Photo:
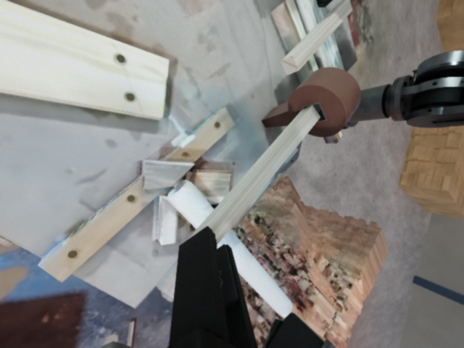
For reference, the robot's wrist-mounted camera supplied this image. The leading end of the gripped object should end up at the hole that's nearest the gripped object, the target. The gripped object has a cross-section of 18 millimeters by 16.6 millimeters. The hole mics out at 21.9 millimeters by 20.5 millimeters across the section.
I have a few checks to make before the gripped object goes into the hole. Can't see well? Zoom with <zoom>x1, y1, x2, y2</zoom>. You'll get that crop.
<zoom>260, 80, 360, 180</zoom>
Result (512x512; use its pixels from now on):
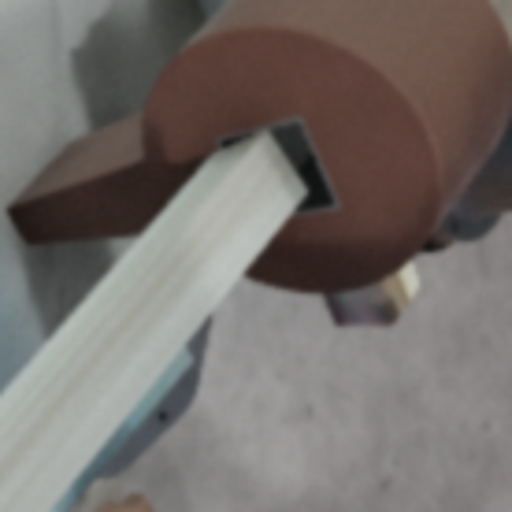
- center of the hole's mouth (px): (276, 173)
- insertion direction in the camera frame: [0.64, -0.70, 0.32]
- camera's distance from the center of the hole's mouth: 25.8 cm
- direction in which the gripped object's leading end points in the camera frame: [0.64, -0.70, 0.33]
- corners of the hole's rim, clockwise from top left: (220, 141), (298, 121), (335, 205), (257, 218)
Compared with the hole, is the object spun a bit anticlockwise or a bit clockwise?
anticlockwise
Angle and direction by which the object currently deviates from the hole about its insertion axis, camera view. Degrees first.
10° counterclockwise
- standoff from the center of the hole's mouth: 0.2 mm
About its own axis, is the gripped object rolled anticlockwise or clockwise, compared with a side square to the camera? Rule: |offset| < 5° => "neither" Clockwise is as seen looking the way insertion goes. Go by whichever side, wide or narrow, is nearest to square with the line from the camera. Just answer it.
clockwise
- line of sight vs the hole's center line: 44°
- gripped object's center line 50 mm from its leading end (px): (144, 309)
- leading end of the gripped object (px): (260, 172)
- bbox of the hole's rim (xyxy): [220, 121, 335, 218]
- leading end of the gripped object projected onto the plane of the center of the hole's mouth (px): (260, 171)
